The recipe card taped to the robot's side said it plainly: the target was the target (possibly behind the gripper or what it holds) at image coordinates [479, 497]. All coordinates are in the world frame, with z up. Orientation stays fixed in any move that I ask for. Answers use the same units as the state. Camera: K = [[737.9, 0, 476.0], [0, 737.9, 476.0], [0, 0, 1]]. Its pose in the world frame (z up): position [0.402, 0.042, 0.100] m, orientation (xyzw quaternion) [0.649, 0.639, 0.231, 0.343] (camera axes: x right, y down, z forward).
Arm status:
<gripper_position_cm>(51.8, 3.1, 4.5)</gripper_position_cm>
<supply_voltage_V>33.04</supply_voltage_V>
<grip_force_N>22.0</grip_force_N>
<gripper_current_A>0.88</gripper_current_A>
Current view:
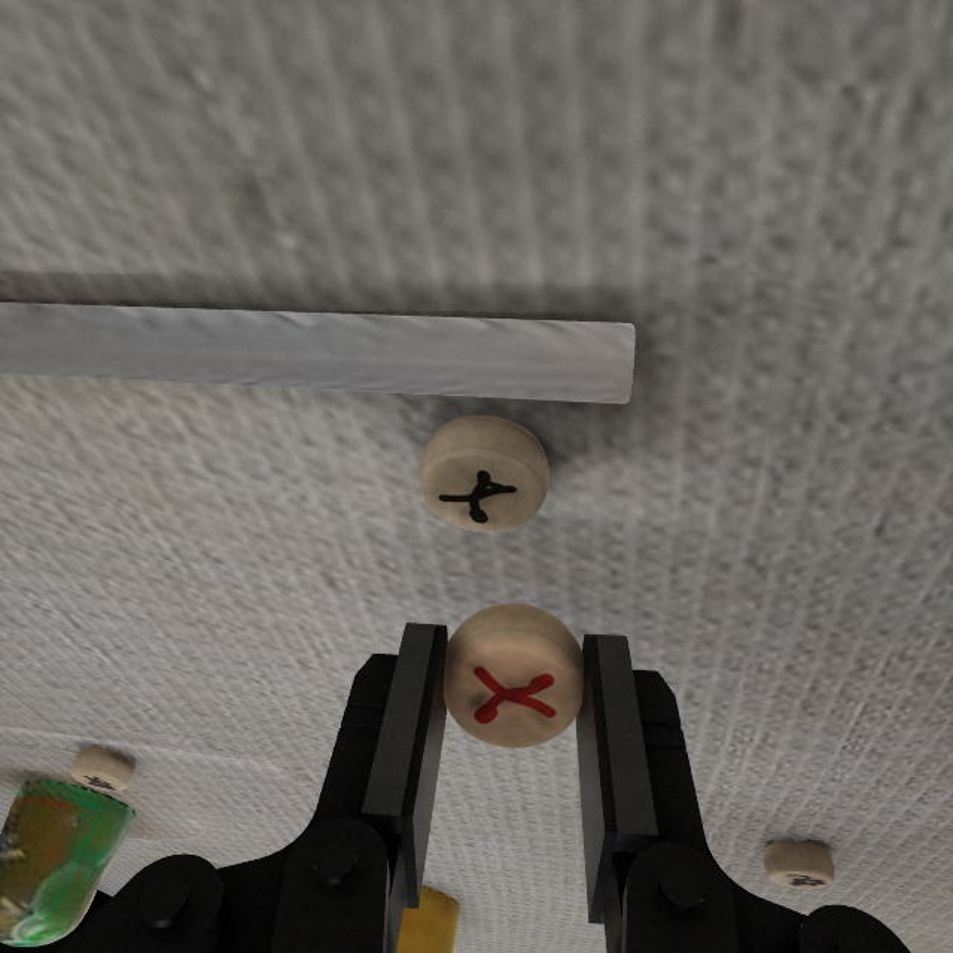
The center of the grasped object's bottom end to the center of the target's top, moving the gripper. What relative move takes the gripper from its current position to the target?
(-1.5, -0.8, -2.4)

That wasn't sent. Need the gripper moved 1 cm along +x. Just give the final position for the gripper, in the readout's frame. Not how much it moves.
(52.8, 3.1, 4.5)
